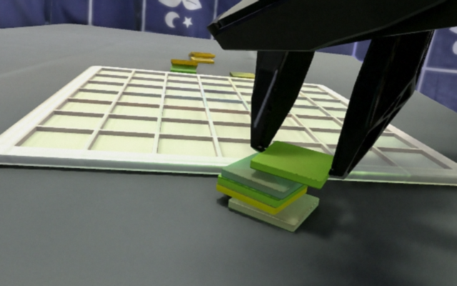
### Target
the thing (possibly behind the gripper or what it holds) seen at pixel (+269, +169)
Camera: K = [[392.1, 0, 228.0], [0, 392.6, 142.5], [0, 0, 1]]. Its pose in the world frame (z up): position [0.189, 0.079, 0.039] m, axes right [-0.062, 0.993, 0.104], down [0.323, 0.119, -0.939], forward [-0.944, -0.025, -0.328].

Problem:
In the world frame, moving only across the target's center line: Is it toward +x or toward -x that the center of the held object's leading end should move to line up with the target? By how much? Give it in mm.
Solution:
0.8 mm -x
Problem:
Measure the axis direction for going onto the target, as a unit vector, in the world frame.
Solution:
[0.00, 0.00, -1.00]
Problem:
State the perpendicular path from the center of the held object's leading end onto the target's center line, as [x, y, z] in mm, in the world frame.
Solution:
[-0.8, -9.5, 0.0]
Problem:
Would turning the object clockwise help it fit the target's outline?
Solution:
Yes.
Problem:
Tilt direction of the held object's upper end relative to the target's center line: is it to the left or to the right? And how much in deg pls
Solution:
0°
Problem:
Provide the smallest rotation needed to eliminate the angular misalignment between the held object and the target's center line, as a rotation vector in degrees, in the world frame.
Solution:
[0, -2, 0]
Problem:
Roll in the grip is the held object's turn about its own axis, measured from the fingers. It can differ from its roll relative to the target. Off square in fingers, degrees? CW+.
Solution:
-6°
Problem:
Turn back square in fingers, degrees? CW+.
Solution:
+6°
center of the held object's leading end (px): (295, 166)
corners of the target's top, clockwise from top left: (220, 168), (257, 151), (315, 171), (283, 192)
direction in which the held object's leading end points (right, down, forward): [-0.10, 0.93, 0.36]
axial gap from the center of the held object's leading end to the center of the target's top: 2.9 mm
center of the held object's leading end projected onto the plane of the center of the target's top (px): (294, 173)
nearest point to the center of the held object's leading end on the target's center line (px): (270, 162)
